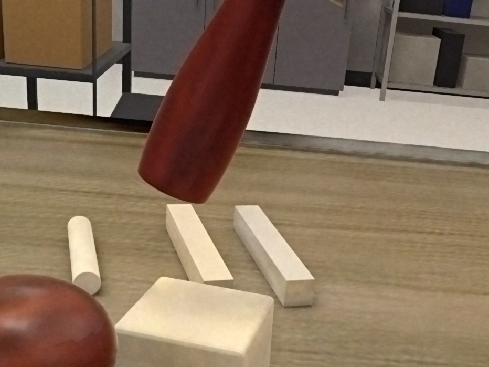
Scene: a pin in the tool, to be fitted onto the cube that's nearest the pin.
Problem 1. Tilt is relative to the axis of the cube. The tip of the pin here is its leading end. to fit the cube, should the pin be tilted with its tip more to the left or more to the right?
right
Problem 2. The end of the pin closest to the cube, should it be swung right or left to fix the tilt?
It should be swung right.
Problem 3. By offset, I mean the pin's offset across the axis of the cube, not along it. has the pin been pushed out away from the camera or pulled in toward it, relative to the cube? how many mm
pushed out away from the camera, 8.3 mm
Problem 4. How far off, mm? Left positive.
7.2 mm
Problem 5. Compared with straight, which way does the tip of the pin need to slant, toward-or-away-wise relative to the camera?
Away from the camera
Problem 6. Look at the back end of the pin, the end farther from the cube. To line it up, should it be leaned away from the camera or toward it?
Toward it
